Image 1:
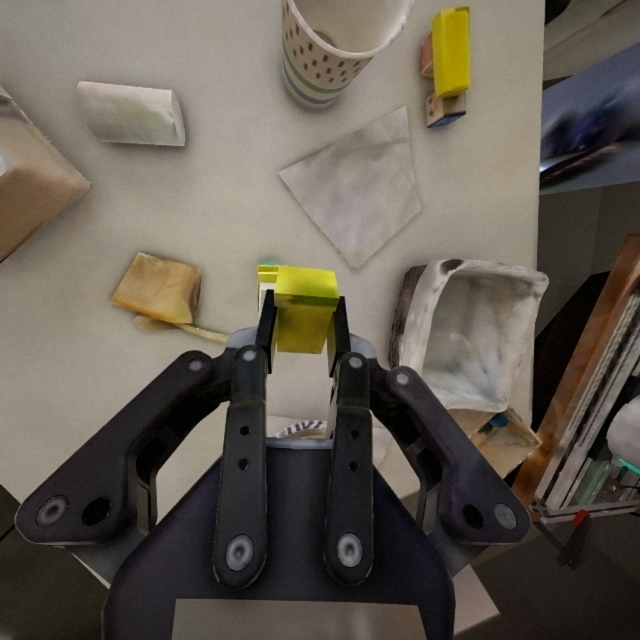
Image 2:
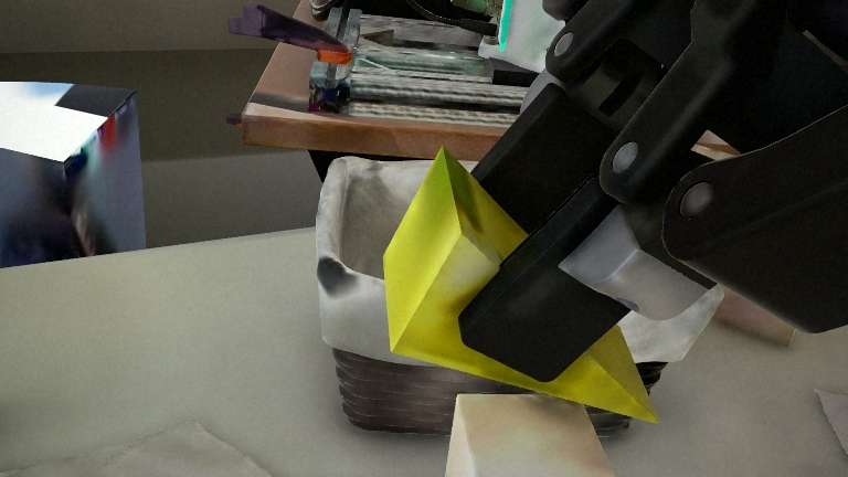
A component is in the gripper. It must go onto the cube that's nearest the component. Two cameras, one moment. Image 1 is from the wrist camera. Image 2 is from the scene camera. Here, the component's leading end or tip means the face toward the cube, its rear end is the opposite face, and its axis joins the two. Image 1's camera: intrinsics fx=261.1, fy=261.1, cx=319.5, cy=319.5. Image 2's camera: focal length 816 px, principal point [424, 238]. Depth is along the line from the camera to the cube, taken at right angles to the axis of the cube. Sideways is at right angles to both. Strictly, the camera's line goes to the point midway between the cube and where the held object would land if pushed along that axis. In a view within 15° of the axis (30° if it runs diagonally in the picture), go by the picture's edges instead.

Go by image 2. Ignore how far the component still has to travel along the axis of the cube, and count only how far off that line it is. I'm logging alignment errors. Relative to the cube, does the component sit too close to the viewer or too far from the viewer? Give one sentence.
It sits too far from the viewer.

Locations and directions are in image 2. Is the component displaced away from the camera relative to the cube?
Yes

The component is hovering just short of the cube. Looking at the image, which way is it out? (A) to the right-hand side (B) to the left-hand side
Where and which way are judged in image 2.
B

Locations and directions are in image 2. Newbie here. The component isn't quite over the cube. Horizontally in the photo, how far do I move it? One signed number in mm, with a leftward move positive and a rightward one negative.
-7 mm

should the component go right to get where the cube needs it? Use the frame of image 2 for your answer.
yes

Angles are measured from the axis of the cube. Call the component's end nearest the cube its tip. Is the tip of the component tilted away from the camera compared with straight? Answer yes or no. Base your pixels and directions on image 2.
yes

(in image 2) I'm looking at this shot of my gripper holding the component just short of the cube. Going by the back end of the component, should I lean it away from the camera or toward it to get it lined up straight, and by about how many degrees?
Away from the camera, 2°

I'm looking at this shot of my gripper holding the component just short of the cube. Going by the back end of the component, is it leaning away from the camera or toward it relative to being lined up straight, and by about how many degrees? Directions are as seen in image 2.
Toward the camera, 2°

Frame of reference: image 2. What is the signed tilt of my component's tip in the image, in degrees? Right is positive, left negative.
-20°

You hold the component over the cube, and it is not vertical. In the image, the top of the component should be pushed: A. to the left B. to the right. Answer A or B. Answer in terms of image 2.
A
